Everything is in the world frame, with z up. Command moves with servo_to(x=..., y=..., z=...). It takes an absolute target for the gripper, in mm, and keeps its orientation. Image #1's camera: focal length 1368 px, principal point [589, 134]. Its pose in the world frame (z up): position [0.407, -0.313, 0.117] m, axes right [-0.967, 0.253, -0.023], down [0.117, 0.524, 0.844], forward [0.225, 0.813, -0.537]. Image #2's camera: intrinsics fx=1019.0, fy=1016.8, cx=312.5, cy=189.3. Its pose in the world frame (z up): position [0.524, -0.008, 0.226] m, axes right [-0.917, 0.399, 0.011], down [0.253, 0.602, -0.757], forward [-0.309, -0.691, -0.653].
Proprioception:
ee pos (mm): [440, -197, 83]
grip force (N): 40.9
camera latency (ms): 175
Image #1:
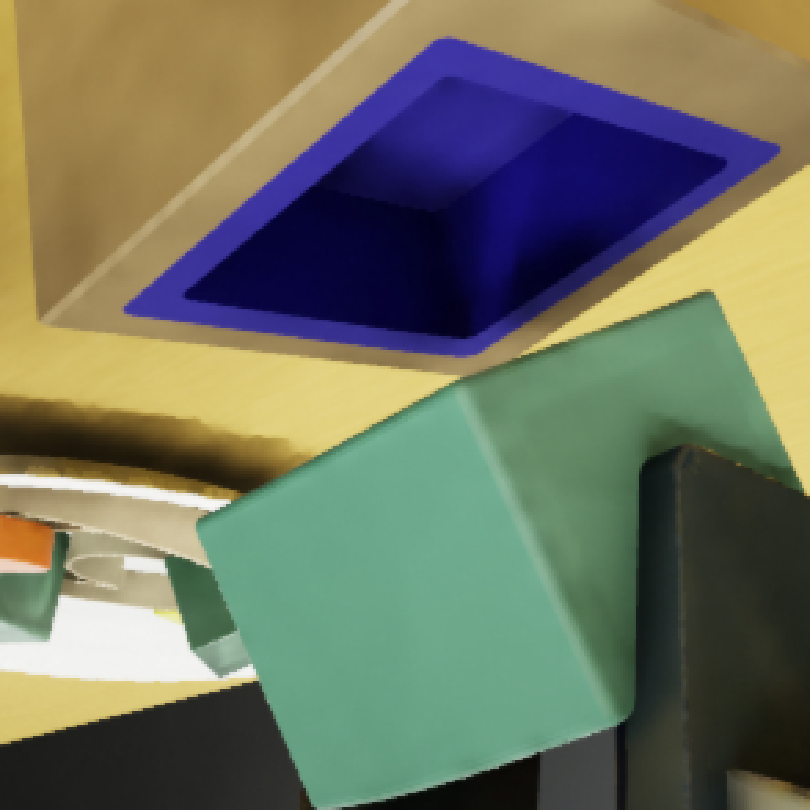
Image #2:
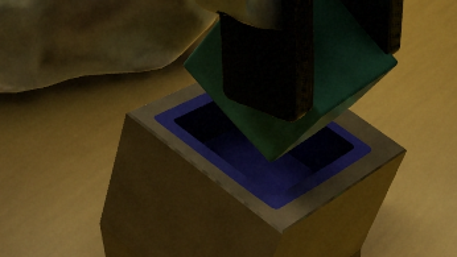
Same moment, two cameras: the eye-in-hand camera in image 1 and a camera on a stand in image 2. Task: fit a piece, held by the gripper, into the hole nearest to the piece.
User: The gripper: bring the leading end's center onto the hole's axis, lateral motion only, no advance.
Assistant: servo_to(x=436, y=-197, z=82)

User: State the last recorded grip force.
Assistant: 40.9 N
